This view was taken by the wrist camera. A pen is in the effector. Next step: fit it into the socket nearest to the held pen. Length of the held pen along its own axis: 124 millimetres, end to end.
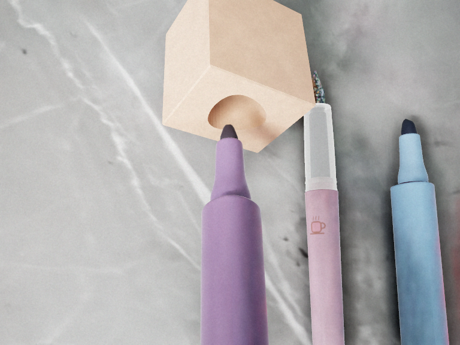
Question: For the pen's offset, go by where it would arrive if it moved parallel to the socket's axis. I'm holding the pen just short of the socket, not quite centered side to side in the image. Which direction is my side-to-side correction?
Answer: Rightward.
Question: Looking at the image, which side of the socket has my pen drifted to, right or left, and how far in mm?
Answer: Left, 2 mm
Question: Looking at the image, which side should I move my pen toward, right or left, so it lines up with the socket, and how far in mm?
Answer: Right, 2 mm
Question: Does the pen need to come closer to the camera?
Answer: No.
